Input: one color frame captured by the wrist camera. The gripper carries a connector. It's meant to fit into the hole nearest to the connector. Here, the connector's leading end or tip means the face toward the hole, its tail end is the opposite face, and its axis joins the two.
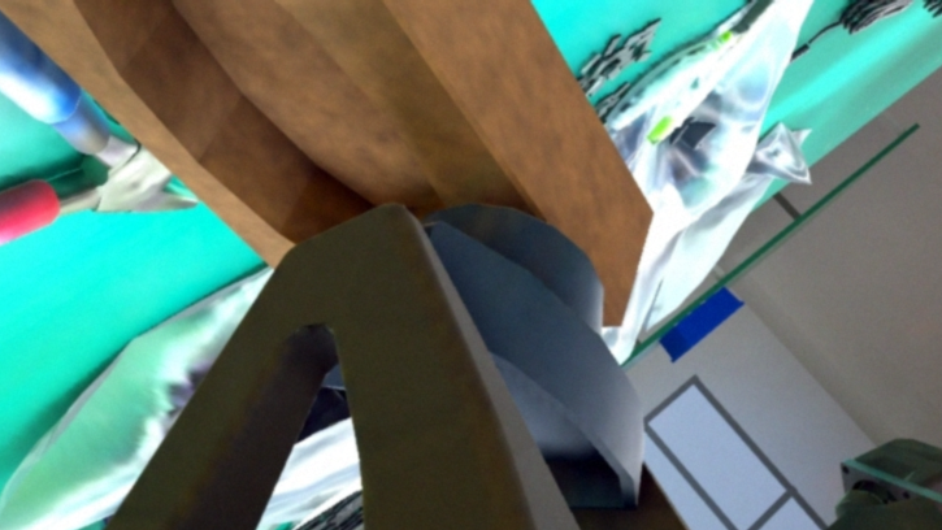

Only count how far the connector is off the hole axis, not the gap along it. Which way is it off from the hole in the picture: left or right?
Right

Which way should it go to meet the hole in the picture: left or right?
Left

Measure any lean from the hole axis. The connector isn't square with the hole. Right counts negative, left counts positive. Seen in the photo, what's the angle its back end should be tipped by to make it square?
7°
